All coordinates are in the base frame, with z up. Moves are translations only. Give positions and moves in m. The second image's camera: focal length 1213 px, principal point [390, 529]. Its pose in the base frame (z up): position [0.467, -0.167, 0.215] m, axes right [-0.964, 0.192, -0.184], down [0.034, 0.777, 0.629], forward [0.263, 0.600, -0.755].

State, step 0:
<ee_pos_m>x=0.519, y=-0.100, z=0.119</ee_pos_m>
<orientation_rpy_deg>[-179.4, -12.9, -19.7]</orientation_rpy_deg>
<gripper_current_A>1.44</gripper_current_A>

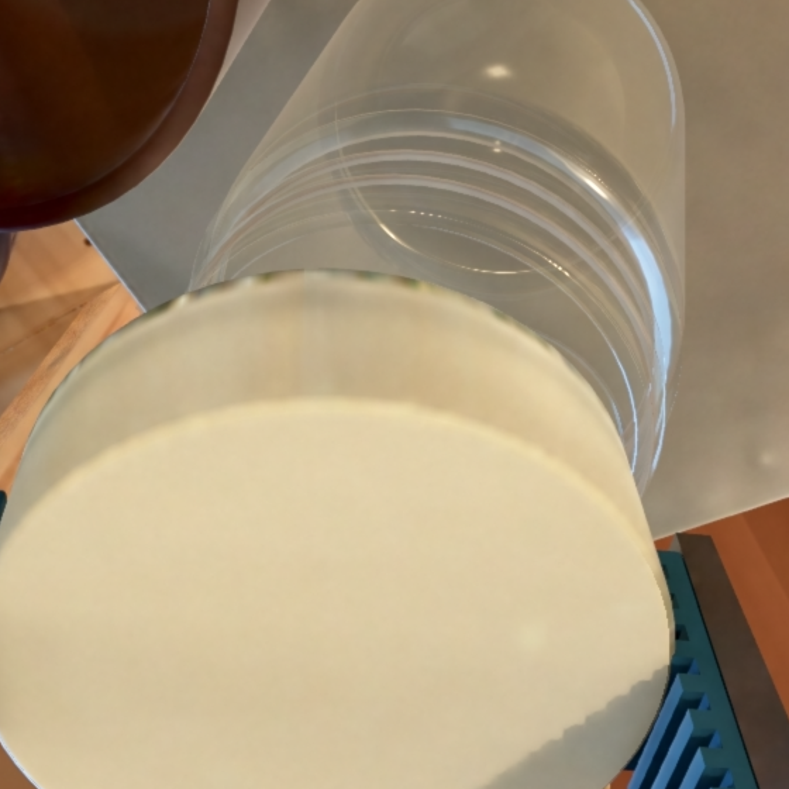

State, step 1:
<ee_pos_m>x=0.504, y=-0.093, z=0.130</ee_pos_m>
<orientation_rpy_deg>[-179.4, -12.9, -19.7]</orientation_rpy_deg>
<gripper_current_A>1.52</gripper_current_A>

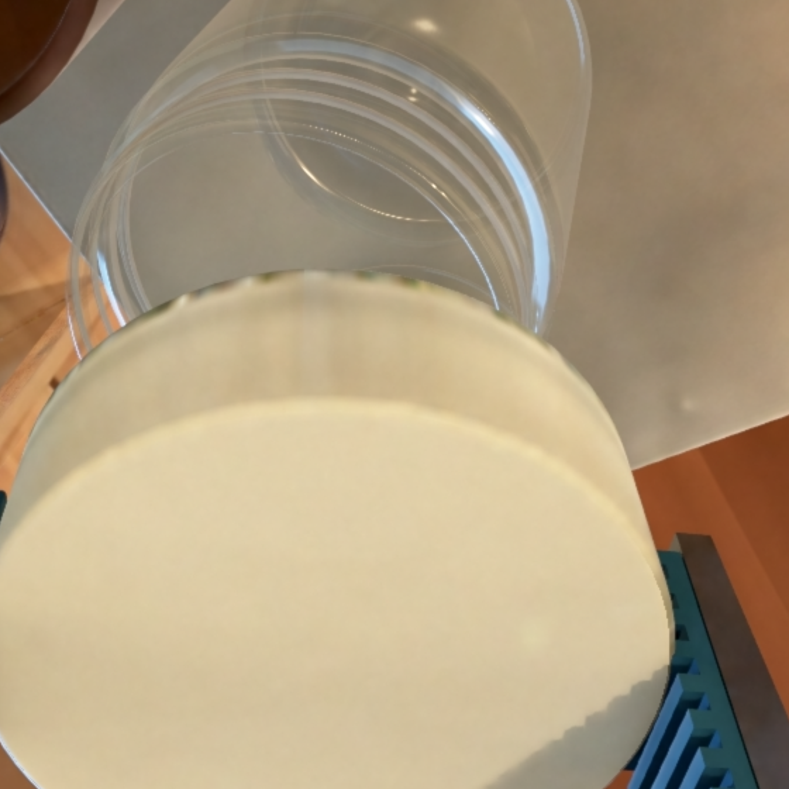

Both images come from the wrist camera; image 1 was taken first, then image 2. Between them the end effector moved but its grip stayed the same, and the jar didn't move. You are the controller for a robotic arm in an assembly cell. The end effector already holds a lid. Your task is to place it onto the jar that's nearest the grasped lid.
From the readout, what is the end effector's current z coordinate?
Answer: 0.130

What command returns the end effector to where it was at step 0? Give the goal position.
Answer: x=0.519, y=-0.100, z=0.119

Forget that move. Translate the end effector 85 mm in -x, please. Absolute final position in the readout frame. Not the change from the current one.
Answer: x=0.419, y=-0.093, z=0.130
